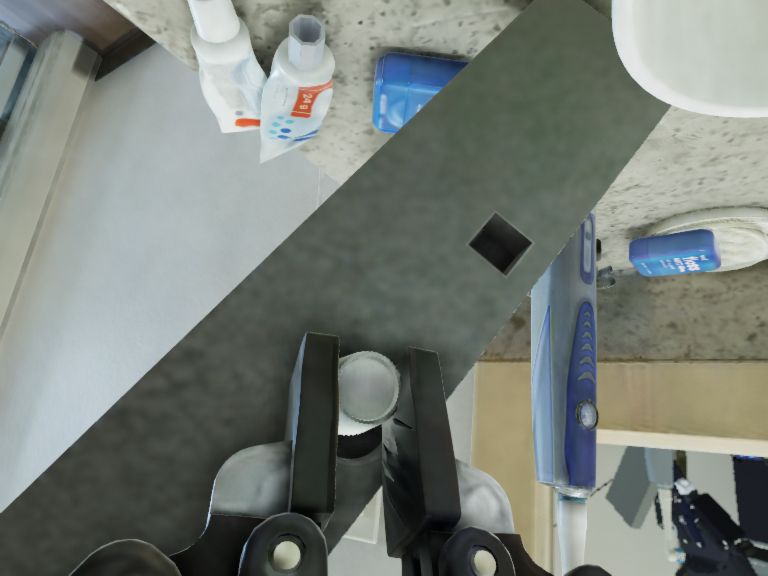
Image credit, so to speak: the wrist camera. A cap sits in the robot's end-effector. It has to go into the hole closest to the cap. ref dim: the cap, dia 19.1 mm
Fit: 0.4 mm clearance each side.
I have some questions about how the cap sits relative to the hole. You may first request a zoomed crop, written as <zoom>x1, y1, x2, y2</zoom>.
<zoom>200, 300, 440, 540</zoom>
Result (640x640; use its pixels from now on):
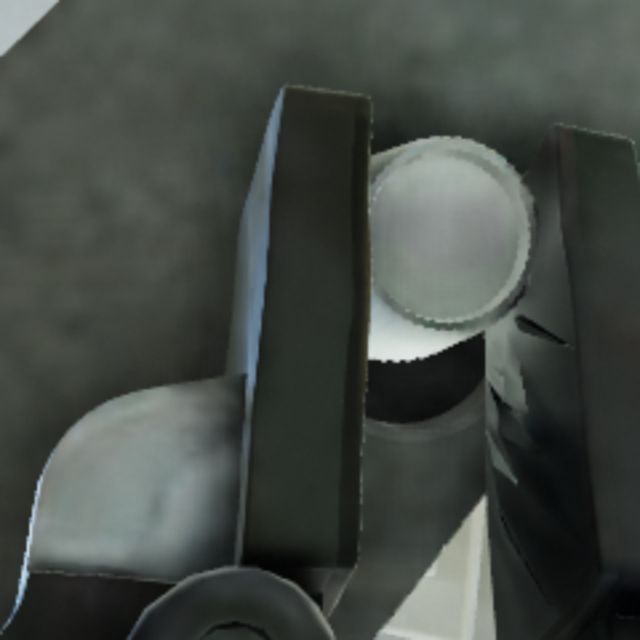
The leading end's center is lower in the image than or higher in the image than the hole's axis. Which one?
higher
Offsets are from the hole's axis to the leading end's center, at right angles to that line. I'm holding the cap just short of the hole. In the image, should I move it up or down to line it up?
down
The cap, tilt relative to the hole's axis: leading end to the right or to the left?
left
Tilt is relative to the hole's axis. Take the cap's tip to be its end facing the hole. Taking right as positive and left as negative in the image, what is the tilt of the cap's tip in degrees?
-7°
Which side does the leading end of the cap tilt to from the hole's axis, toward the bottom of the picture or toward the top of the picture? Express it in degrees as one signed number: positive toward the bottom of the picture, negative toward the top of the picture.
0
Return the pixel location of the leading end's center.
(396, 255)
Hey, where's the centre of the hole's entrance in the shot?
(416, 317)
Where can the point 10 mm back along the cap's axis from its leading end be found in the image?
(421, 247)
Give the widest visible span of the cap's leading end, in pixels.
210
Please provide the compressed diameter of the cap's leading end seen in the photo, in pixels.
200
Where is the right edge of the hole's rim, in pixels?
(521, 317)
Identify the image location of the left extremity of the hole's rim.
(307, 316)
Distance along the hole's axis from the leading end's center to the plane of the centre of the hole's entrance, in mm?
Hard to tell when looking along the axis: roughly 0 to 7 mm. A side view would help.
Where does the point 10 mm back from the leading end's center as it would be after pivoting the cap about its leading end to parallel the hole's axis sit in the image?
(406, 246)
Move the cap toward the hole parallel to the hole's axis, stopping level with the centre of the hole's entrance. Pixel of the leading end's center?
(395, 255)
